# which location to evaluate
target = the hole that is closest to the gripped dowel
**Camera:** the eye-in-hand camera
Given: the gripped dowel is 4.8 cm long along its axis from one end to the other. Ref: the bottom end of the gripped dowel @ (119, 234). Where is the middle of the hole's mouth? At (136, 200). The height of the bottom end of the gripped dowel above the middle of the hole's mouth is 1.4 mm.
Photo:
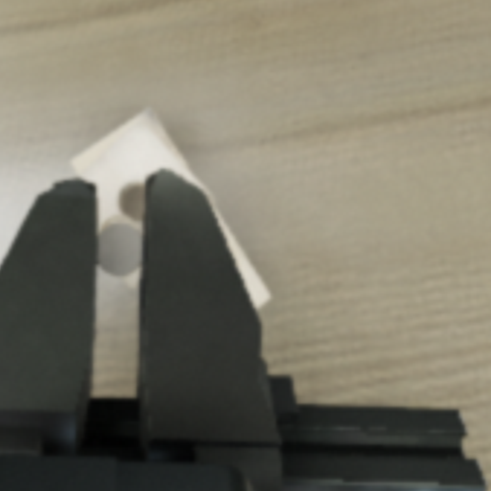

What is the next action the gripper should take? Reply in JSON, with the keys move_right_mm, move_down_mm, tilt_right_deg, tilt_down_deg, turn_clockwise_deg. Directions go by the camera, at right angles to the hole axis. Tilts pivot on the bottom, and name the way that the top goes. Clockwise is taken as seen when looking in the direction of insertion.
{"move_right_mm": 4.4, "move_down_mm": -7.8, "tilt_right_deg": -1, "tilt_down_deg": -3, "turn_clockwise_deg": 0}
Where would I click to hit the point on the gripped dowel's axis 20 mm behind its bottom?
(119, 239)
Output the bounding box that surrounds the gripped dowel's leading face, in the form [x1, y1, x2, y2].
[100, 214, 137, 254]
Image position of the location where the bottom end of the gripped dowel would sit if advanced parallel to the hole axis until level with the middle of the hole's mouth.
(119, 234)
